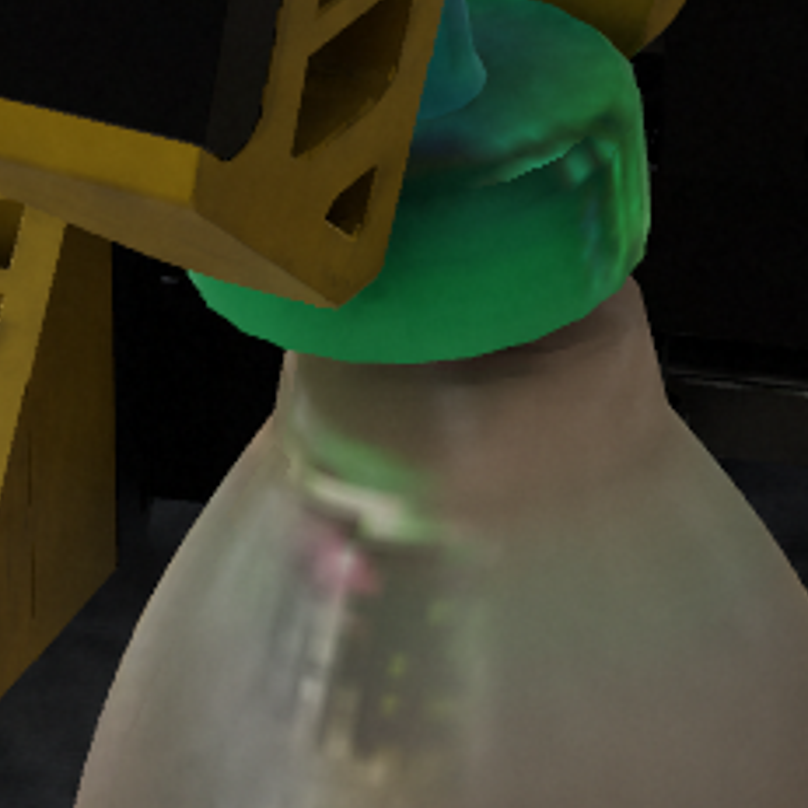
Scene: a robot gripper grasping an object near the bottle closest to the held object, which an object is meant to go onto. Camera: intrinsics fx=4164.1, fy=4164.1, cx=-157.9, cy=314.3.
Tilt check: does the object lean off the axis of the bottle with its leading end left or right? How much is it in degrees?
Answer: right, 2.1°

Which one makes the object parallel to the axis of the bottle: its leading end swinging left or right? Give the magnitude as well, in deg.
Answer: left, 2.1°

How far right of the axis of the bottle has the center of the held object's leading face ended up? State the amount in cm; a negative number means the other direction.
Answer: -0.34

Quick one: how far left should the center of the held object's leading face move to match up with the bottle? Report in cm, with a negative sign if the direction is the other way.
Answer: -0.34

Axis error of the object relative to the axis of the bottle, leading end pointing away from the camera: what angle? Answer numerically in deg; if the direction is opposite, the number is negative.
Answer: 10.2

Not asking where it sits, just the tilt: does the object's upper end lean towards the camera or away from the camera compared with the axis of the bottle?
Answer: towards

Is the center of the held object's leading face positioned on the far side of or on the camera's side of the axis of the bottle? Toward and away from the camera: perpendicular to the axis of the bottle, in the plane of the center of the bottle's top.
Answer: camera's side

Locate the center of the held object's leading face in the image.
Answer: (415, 242)

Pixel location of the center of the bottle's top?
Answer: (466, 299)

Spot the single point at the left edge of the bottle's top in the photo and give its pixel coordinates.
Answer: (289, 304)

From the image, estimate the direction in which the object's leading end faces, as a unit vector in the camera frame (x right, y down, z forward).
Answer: [0.14, 0.83, 0.54]

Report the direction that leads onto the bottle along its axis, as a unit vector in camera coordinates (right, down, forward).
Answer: [0.08, 0.92, 0.39]

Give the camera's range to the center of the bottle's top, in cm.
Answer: 29.4 cm

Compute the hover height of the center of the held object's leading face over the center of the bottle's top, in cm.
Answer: 0.50 cm

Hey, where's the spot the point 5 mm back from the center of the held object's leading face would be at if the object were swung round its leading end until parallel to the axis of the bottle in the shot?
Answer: (413, 175)

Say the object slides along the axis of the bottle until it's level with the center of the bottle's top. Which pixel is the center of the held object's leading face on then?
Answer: (417, 308)
